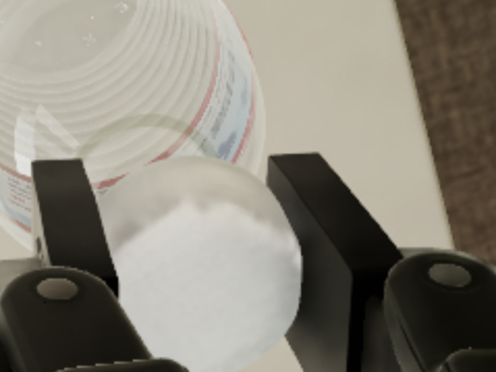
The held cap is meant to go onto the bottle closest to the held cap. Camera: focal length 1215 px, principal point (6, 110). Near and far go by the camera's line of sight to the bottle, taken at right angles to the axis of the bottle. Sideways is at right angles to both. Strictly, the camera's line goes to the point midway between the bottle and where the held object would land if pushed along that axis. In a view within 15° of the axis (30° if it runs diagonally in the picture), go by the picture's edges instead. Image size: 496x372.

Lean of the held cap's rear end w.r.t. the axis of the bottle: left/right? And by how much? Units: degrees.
3° left
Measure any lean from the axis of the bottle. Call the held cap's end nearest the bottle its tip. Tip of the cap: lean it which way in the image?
Left
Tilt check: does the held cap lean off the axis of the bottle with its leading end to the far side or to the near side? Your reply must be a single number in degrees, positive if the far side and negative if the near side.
-3
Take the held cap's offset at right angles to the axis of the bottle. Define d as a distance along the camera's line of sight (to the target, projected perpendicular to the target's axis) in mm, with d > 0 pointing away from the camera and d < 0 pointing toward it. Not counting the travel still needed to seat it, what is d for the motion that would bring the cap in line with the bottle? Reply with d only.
9.6
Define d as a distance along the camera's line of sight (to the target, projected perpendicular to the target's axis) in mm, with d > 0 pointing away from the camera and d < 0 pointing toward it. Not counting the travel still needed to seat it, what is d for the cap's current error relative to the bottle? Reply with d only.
-9.6
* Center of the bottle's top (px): (156, 217)
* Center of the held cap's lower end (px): (182, 249)
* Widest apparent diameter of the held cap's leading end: 212 px
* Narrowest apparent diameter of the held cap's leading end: 182 px
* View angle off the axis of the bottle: 26°
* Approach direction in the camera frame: [-0.07, -0.32, 0.94]
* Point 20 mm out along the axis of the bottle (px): (182, 272)
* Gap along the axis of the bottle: 31.8 mm
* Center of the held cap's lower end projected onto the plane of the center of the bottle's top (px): (140, 164)
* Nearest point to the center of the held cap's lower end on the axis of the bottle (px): (201, 310)
